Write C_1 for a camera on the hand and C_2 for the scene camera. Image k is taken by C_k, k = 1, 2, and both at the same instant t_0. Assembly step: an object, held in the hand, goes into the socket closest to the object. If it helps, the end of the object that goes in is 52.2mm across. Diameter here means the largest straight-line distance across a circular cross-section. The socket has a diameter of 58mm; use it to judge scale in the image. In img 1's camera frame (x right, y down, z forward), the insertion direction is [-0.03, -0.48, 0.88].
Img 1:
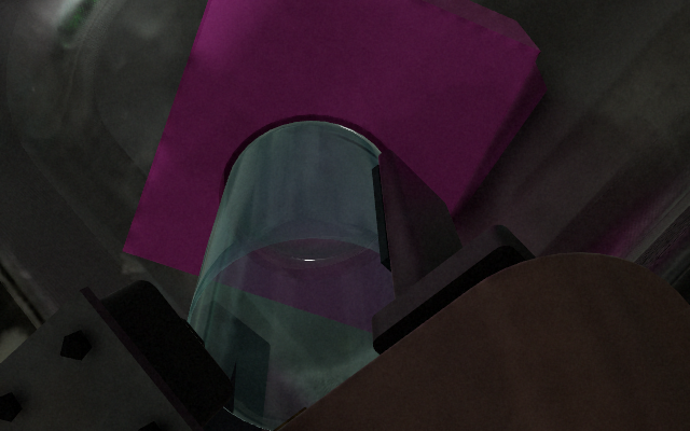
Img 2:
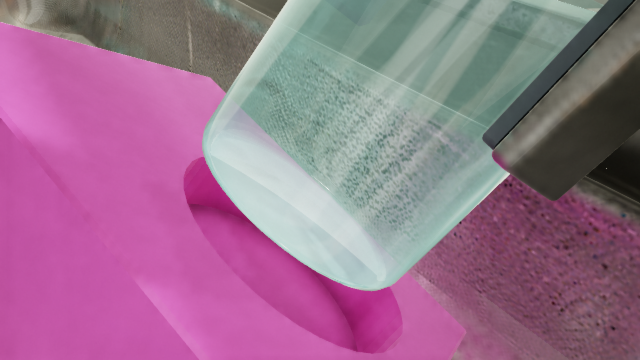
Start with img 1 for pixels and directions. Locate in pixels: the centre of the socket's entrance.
x=312, y=201
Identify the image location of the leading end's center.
x=311, y=195
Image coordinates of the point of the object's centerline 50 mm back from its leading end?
x=312, y=290
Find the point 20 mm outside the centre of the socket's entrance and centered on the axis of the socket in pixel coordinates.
x=312, y=234
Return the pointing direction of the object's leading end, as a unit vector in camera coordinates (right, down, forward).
[-0.04, -0.49, 0.87]
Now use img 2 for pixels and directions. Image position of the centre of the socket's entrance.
x=299, y=244
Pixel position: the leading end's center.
x=298, y=206
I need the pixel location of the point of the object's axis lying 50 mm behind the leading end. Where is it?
x=458, y=14
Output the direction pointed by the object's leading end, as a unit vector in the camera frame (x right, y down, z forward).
[-0.62, 0.74, 0.26]
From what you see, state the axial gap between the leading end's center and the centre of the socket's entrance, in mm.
7 mm
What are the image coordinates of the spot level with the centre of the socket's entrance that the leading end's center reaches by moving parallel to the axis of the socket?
x=279, y=229
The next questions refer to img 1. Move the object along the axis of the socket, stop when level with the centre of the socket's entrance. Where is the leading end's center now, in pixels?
x=312, y=186
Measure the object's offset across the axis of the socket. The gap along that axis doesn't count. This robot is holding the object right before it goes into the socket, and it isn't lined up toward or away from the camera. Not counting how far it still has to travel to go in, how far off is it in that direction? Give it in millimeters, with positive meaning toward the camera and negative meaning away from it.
+6 mm
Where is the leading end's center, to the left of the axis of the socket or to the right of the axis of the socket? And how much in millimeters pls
0 mm
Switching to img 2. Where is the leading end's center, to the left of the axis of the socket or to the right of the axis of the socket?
Left
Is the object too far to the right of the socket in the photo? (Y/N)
N
